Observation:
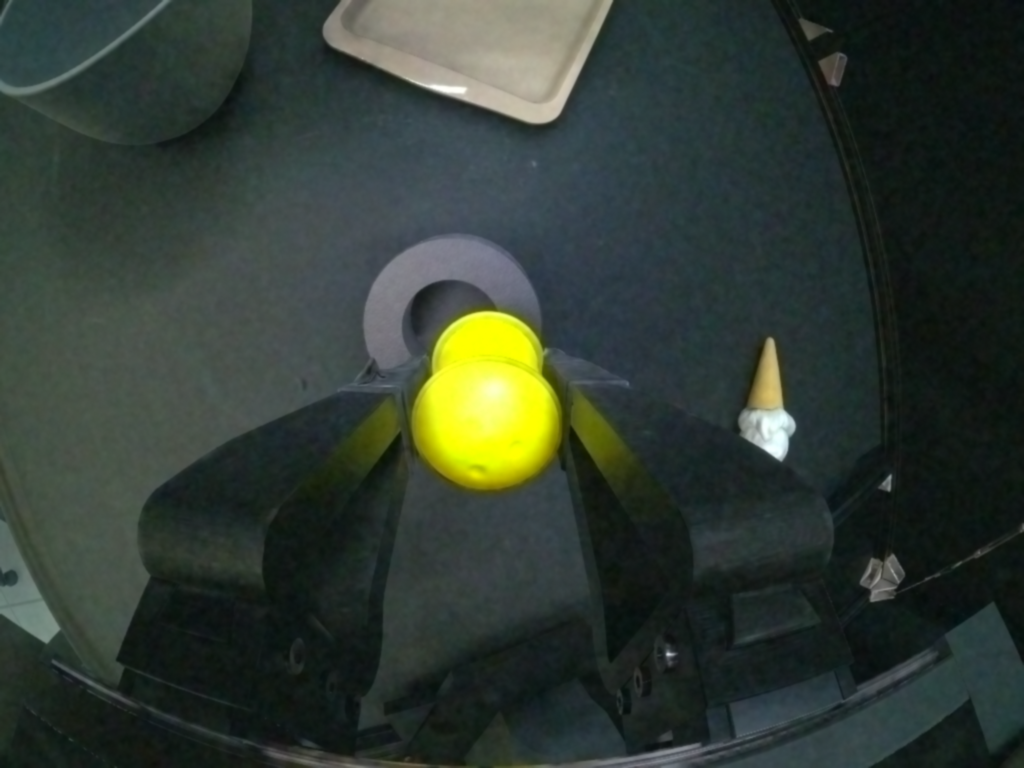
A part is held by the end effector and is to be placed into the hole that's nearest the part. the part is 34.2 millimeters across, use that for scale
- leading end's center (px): (488, 366)
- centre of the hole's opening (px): (451, 329)
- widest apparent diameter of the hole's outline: 99 px
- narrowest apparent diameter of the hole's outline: 95 px
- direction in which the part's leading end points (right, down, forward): [-0.04, -0.37, 0.93]
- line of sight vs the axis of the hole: 16 deg
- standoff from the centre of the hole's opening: 29.6 mm
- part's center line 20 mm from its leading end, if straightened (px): (488, 392)
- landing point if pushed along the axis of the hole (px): (488, 338)
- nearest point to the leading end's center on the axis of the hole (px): (442, 355)
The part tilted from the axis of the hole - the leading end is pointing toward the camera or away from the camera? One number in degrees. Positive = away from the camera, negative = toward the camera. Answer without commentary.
0
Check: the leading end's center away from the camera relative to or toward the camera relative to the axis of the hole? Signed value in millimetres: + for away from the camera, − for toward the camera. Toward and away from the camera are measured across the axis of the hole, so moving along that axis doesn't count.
1.3
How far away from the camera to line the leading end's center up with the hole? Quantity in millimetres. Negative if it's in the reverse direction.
-1.3
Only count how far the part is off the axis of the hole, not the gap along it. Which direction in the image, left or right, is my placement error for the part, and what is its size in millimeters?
Right, 14.1 mm
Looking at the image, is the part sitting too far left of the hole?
No
